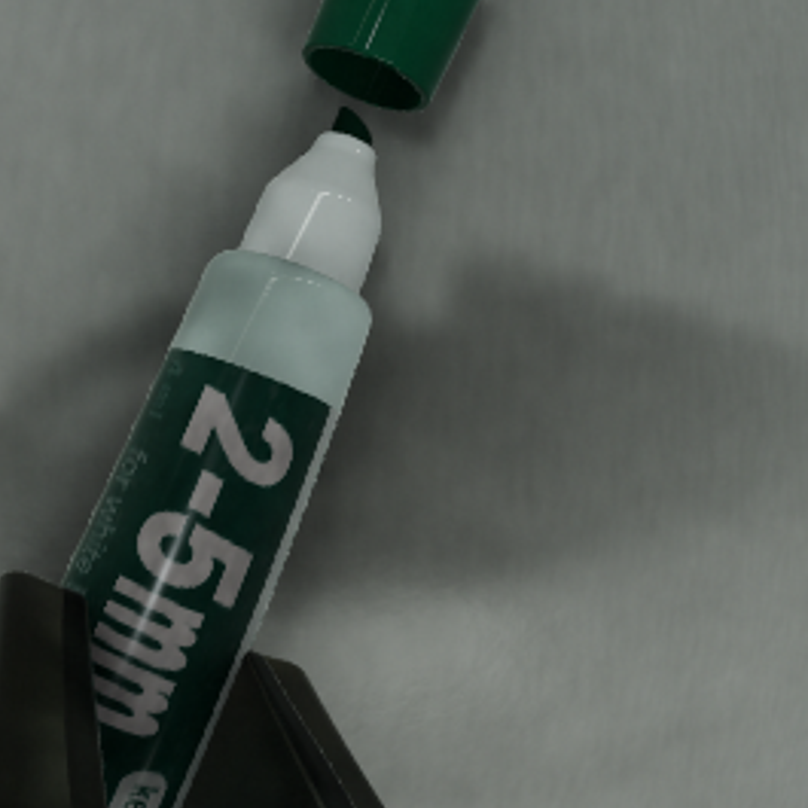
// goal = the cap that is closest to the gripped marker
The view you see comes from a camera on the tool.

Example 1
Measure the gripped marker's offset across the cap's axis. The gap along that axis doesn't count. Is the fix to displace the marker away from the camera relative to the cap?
No
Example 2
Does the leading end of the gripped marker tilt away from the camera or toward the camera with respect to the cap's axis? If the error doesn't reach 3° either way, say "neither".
Away
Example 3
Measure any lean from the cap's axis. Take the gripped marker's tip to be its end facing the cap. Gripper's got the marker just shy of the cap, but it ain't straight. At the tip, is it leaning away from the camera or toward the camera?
Away
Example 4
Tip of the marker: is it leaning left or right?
Left.
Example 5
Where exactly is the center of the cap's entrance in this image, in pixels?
[364, 80]
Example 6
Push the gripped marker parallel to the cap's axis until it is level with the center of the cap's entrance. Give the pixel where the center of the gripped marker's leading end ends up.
[362, 87]
